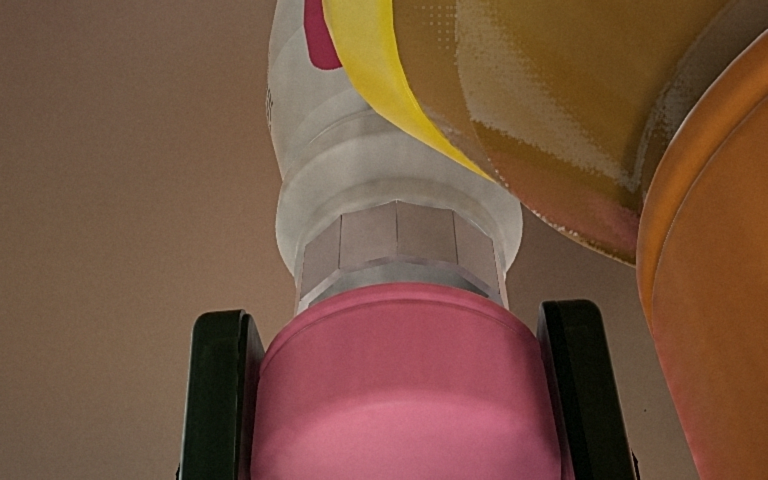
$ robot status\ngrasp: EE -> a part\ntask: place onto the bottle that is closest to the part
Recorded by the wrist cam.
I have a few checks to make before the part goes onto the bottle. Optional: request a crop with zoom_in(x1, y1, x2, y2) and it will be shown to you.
zoom_in(230, 50, 660, 480)
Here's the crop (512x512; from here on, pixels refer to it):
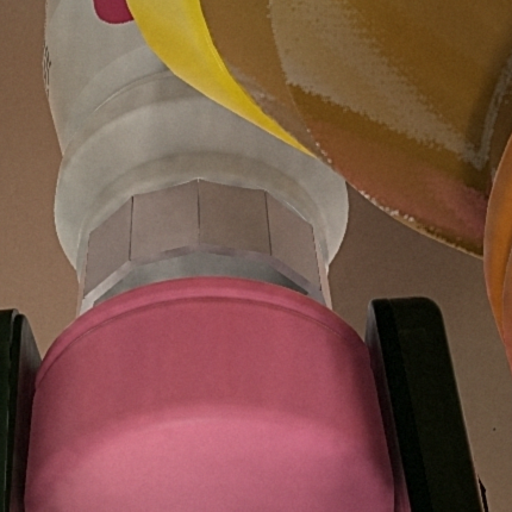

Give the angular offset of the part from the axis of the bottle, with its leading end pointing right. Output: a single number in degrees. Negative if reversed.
-1

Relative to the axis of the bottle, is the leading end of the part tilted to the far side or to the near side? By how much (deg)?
far side, 1 degree

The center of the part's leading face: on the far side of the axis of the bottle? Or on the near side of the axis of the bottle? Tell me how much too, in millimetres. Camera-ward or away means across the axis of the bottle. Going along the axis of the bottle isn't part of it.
near side, 5.8 mm

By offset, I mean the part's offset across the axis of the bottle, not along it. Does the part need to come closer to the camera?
No.

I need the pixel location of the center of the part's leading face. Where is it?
[206, 396]

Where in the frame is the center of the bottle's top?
[204, 340]

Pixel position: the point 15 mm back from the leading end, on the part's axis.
[210, 506]

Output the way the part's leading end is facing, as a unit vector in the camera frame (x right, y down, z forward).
[-0.01, -0.64, 0.76]

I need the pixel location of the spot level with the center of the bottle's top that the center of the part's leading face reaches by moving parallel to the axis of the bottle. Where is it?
[204, 309]

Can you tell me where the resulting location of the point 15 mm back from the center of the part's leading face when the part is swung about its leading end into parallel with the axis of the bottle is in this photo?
[209, 507]
